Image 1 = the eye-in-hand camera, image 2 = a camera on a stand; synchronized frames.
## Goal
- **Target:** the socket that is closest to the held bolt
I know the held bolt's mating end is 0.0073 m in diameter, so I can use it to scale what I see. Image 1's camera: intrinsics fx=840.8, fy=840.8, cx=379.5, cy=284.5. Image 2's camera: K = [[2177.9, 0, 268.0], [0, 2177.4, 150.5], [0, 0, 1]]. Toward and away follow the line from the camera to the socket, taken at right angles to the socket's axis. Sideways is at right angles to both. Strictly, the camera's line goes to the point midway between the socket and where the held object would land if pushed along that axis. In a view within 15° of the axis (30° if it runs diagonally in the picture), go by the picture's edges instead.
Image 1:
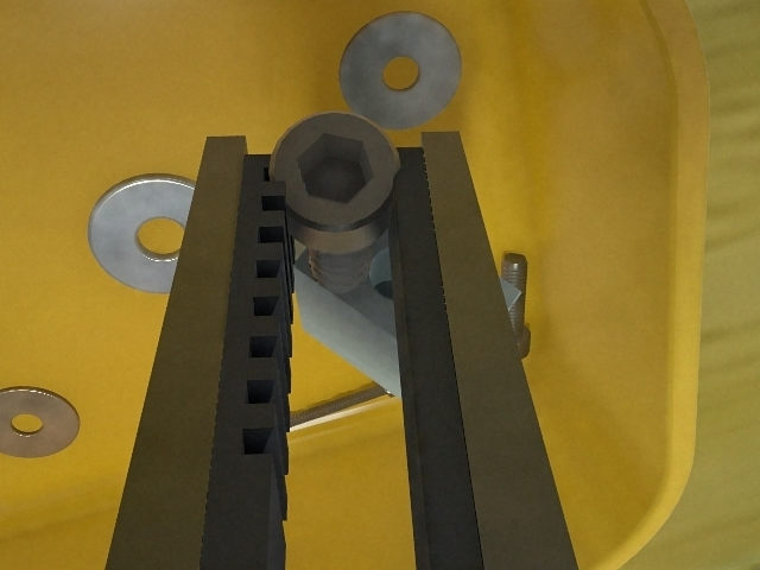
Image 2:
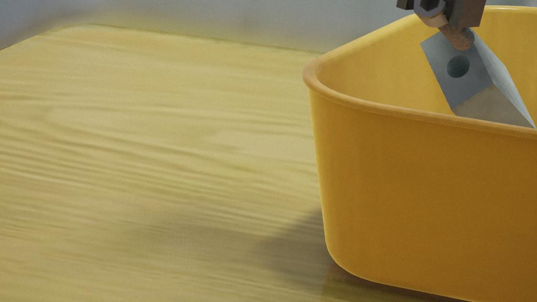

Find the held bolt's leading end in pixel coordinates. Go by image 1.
(340, 264)
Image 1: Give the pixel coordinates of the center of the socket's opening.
(397, 272)
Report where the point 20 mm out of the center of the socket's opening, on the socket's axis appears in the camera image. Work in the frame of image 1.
(408, 223)
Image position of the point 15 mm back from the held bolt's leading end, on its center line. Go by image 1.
(338, 222)
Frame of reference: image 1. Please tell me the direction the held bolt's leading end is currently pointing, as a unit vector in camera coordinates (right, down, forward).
[-0.03, 0.27, 0.96]
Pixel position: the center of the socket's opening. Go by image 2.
(458, 66)
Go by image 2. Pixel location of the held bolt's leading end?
(464, 40)
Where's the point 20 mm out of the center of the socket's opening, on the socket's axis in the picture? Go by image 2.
(434, 40)
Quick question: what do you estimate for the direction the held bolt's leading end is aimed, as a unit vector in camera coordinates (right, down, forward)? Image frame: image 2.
[0.44, 0.38, 0.81]
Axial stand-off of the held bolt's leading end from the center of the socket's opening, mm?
17.0 mm
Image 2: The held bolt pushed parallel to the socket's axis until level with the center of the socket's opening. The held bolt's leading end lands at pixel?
(484, 62)
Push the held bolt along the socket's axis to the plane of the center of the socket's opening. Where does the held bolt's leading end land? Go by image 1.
(340, 301)
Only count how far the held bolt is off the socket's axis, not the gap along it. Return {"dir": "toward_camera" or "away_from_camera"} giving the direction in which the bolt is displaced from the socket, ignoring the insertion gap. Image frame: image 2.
{"dir": "toward_camera"}
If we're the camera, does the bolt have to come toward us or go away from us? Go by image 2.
away from us
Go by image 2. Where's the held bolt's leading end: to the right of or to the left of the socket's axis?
right
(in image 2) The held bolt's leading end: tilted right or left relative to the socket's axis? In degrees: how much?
1 degree left
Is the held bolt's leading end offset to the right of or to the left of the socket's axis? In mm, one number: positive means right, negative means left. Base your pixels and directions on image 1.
-7.6
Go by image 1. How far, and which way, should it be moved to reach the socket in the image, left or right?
7.6 mm right
